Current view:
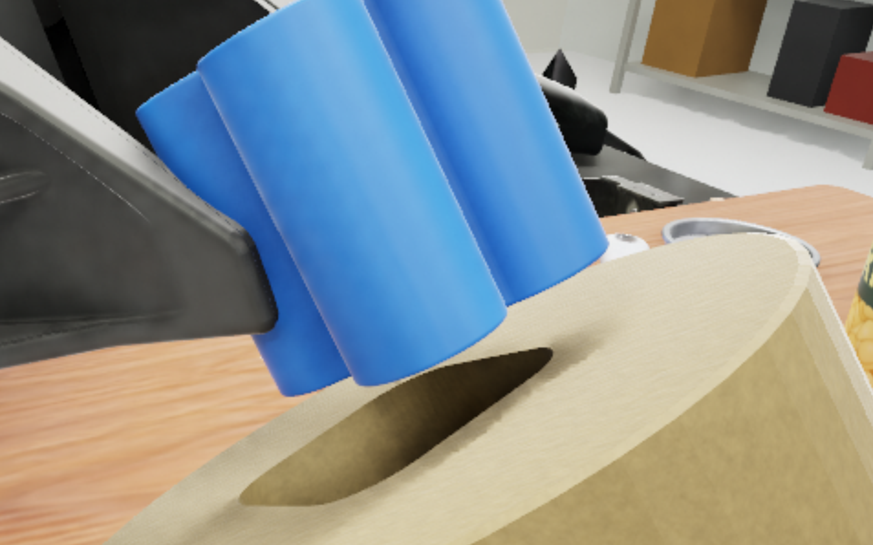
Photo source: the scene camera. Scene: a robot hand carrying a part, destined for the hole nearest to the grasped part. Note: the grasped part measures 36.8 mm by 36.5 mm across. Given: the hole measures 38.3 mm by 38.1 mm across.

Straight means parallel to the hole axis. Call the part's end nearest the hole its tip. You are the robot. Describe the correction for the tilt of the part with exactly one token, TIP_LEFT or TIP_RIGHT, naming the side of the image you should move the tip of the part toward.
TIP_RIGHT

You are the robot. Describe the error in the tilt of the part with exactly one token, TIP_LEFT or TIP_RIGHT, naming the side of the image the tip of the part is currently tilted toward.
TIP_LEFT

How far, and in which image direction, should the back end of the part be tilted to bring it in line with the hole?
2° to the left

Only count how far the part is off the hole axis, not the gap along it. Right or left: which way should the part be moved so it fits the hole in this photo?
left

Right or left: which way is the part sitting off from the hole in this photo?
right

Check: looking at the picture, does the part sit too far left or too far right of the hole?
Too far right

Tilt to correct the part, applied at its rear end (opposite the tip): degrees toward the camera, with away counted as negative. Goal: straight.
-2°

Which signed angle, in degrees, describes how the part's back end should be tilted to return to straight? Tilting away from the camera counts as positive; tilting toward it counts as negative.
+2°

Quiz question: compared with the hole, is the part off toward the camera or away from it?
Toward it

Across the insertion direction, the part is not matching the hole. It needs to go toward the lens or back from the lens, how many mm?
Back from the lens, 3 mm.

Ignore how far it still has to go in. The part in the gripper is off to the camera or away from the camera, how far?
To the camera, 3 mm.
